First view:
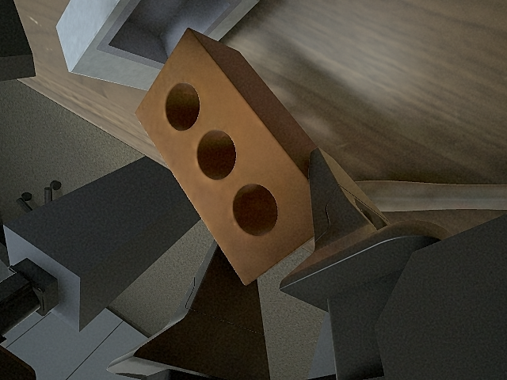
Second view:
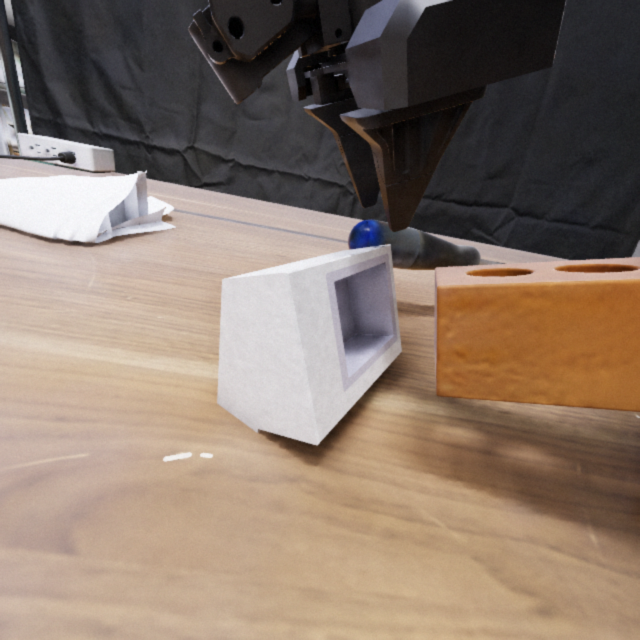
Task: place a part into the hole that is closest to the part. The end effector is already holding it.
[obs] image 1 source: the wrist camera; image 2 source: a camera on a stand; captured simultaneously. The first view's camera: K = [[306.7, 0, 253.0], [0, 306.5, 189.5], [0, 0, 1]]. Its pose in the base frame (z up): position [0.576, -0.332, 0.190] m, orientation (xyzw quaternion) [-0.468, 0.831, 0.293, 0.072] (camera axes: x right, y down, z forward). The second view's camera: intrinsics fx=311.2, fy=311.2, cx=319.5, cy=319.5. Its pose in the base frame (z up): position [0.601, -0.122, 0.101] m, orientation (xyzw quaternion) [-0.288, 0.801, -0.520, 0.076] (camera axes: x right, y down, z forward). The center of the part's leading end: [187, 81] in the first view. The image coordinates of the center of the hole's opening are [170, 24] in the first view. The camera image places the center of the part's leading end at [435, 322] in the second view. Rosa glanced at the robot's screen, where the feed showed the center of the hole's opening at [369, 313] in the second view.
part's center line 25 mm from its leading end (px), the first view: [213, 117]
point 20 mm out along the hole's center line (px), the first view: [182, 57]
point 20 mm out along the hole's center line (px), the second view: [412, 313]
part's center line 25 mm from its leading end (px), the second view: [507, 323]
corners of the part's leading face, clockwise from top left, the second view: [434, 267], [436, 286], [436, 397], [434, 346]
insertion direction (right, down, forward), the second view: [-0.83, 0.00, 0.56]
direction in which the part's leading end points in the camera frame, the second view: [-0.94, 0.00, 0.33]
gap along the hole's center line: 30 mm
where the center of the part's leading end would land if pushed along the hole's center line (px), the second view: [366, 322]
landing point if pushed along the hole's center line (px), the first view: [169, 32]

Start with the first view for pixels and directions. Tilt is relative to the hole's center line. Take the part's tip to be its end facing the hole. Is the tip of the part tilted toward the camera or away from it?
away

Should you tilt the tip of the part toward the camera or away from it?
toward

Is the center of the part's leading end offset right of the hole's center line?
no

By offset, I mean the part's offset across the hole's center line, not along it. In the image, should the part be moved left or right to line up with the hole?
Right

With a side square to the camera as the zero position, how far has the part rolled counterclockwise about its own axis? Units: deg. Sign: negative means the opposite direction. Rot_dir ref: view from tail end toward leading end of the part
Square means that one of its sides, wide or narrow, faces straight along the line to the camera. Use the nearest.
27

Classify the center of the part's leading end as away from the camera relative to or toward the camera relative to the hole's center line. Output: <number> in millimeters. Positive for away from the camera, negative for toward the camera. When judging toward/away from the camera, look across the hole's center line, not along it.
5

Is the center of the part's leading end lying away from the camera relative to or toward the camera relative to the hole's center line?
away

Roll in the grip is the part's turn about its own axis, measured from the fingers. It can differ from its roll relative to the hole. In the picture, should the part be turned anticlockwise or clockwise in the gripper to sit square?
anticlockwise

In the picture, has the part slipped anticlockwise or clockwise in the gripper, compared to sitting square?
clockwise

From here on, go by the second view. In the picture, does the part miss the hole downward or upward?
It misses downward in the picture.

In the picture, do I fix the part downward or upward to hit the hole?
Fix it upward in the picture.
